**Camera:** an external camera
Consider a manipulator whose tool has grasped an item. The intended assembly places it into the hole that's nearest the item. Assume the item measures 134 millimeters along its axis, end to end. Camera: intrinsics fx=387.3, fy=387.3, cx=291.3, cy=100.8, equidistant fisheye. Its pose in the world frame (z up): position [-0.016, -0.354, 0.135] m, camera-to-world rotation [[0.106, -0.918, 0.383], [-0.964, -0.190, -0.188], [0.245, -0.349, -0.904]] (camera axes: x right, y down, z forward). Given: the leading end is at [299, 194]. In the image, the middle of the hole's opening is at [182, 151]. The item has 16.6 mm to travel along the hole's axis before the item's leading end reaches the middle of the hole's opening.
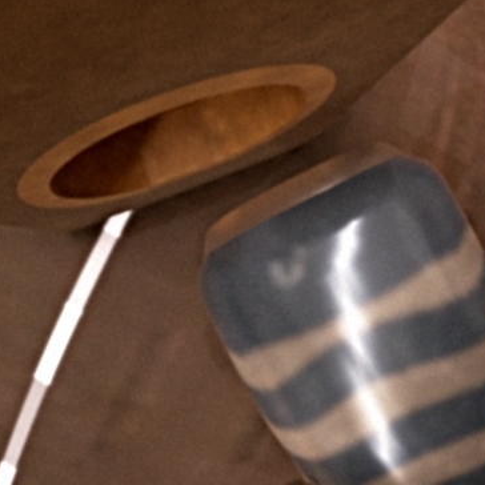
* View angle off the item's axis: 82.3°
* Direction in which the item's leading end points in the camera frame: [-0.45, -0.82, 0.35]
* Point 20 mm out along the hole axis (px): [221, 246]
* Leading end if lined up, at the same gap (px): [214, 230]
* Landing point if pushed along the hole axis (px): [266, 121]
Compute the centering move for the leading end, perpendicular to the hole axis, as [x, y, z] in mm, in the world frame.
[-9.6, 15.9, 0.5]
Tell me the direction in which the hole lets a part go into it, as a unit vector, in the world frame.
[0.86, 0.52, 0.00]
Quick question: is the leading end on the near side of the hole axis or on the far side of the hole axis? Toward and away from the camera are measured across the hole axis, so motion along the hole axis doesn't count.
Far side
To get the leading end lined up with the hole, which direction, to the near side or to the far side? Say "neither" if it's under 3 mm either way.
Near side
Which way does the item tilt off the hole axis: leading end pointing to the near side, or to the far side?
Far side
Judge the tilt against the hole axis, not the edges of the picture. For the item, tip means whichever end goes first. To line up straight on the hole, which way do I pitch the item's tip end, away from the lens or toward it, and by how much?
Toward the lens, 7.7°
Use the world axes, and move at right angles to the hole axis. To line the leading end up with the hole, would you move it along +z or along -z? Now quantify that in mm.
0 mm
